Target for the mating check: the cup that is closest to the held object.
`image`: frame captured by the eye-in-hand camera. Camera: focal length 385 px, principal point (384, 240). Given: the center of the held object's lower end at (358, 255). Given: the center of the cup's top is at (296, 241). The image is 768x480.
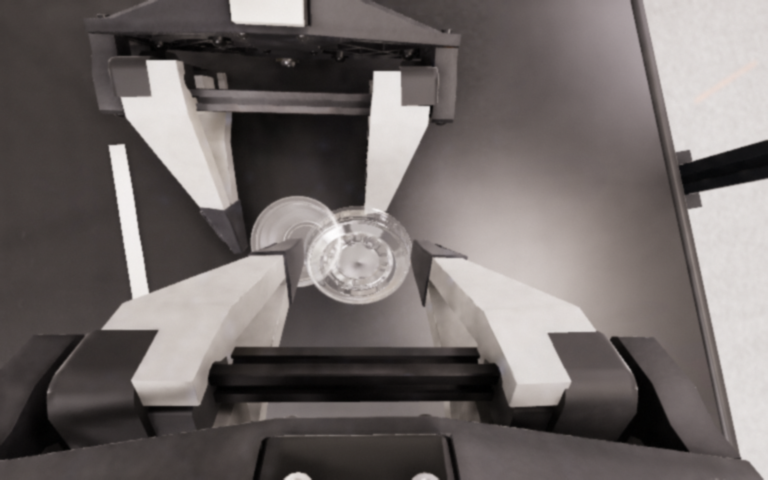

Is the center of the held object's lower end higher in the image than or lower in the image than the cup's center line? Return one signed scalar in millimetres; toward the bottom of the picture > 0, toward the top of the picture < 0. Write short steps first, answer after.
Leading end at (358, 255), cup at (296, 241)
Gap along the axis ≈ 18.9 mm
Pushed straight on, it lands at (357, 256)
Its miss has a component of 14.7 px toward the bottom of the picture
Scale that way ≈ 2.07 px/mm
Offset = 14.7 / 2.07 = 7.1 mm
So: 7.1
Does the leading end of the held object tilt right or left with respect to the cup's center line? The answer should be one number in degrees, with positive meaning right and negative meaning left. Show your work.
Leading end at (358, 255)
10 mm back along its center line: (357, 268)
If it were straight, that would be at (358, 255)
The difference has a component of 0.3 px left
At about 2.43 px/mm, that's 0.3 / 2.43 = 0.1 mm
Its back end leans asin(0.1 / 10) = 1° that way, so its leading end points right
So: 1
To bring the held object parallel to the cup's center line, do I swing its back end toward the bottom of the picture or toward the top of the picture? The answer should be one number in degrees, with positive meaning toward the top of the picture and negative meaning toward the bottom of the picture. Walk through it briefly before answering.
Leading end at (358, 255)
10 mm back along its center line: (357, 268)
If it were straight, that would be at (358, 255)
The difference has a component of 13.4 px toward the bottom of the picture
At about 2.43 px/mm, that's 13.4 / 2.43 = 5.5 mm
Its back end leans asin(5.5 / 10) = 33° that way, so its leading end points toward the top of the picture
So: 33
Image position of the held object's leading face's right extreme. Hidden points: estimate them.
(413, 256)
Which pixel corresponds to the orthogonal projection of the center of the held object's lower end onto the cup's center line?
(290, 239)
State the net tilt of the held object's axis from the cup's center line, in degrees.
33
